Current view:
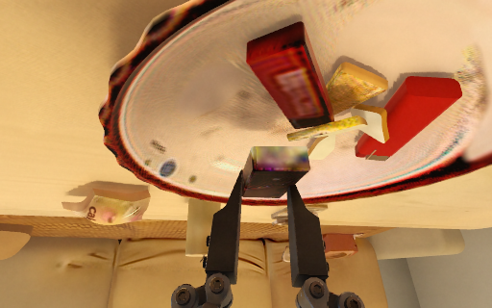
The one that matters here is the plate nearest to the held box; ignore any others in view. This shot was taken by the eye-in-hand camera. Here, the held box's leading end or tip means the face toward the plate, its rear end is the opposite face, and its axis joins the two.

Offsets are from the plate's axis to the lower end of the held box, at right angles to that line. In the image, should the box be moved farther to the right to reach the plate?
Yes
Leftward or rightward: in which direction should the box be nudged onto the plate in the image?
Rightward
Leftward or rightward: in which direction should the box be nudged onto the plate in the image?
Rightward
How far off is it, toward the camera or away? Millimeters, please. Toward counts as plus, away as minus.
+14.2 mm
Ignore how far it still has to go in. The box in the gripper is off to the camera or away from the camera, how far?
To the camera, 14.2 mm.
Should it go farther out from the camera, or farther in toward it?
Farther out from the camera, 14.2 mm.
